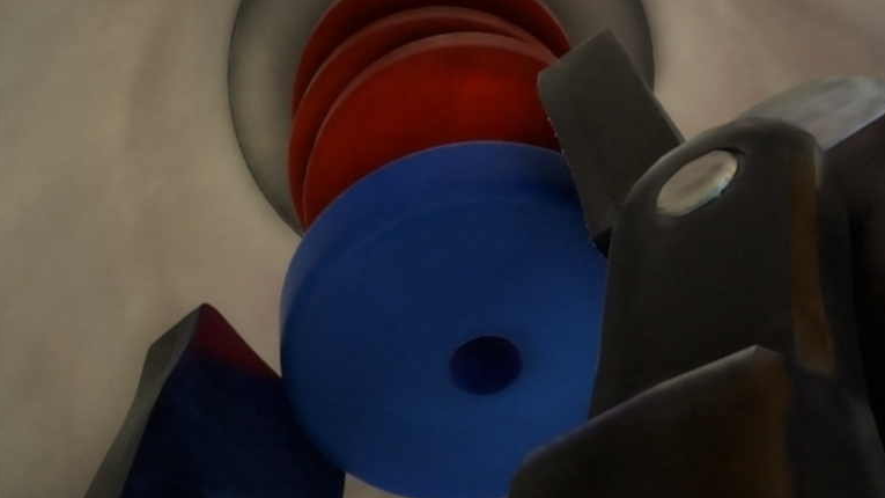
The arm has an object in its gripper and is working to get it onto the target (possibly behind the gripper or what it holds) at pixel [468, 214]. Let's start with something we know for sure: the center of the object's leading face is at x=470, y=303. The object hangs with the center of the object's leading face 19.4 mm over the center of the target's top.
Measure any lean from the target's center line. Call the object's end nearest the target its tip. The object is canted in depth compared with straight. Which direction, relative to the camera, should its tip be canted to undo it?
Away from the camera

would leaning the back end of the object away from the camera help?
no

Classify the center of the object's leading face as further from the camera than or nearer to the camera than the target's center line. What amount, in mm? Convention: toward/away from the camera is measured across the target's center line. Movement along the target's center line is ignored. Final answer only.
further, 2.2 mm

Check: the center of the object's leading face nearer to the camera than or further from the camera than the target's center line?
further

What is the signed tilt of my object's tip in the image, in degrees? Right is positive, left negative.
-7°

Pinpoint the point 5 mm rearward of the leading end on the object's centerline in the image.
x=477, y=334

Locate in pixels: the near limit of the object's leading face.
x=468, y=134

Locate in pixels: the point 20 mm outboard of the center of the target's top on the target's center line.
x=471, y=284

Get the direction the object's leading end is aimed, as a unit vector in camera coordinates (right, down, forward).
[-0.12, -0.58, 0.81]

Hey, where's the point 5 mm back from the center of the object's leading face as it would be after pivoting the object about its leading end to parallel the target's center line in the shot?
x=471, y=325

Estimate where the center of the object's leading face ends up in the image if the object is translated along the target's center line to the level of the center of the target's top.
x=467, y=233

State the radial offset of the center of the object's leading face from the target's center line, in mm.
2.2 mm
